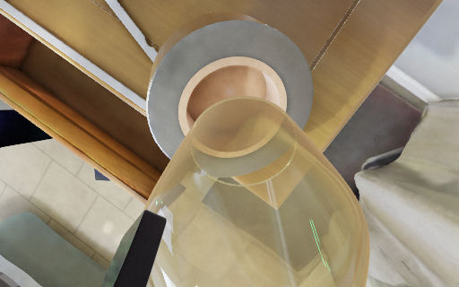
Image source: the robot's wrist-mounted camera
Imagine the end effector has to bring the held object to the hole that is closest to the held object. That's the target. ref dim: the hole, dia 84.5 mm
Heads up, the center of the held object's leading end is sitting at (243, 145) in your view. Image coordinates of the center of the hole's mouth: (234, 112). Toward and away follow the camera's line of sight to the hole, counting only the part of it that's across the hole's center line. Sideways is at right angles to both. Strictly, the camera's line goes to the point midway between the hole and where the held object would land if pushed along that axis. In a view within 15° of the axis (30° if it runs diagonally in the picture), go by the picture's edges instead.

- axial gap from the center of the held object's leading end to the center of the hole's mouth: 67 mm
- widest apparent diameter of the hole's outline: 96 px
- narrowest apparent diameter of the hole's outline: 84 px
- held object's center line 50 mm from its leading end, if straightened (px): (268, 202)
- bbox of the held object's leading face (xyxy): [189, 95, 297, 185]
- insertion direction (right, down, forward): [-0.20, -0.54, 0.82]

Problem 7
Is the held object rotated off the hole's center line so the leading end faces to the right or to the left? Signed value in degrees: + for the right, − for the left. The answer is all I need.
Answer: 11

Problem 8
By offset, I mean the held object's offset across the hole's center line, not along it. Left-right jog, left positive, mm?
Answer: -4 mm

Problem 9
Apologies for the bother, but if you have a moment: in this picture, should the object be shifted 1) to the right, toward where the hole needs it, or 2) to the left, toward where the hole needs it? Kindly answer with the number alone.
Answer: 1

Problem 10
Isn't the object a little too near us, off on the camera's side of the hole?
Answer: Yes
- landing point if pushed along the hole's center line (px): (224, 103)

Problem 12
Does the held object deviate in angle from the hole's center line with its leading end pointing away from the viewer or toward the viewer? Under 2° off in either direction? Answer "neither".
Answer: away

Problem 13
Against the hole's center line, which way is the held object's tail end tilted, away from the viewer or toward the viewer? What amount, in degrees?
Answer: toward, 5°
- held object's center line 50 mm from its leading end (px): (246, 203)
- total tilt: 12°
